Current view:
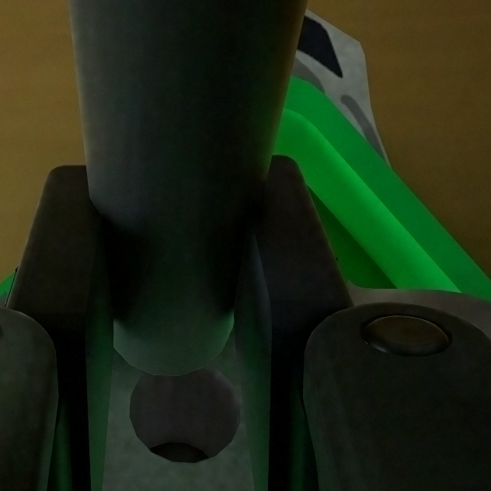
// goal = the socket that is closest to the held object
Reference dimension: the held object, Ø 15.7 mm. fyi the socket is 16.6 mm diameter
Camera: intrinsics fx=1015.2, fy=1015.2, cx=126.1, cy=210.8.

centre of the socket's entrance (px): [184, 409]
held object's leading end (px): [168, 318]
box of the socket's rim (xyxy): [129, 358, 240, 463]
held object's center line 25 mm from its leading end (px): [172, 233]
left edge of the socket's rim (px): [129, 403]
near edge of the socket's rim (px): [180, 463]
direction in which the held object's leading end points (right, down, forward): [0.02, 0.44, 0.90]
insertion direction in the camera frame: [0.00, 0.56, 0.83]
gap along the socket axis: 32 mm
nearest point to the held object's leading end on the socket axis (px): [197, 307]
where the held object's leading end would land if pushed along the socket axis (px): [160, 418]
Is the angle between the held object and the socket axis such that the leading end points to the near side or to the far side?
far side
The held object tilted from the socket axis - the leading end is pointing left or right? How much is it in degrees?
0 deg
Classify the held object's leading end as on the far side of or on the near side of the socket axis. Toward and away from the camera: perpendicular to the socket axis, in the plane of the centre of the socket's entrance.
near side
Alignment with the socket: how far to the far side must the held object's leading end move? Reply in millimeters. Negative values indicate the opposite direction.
2
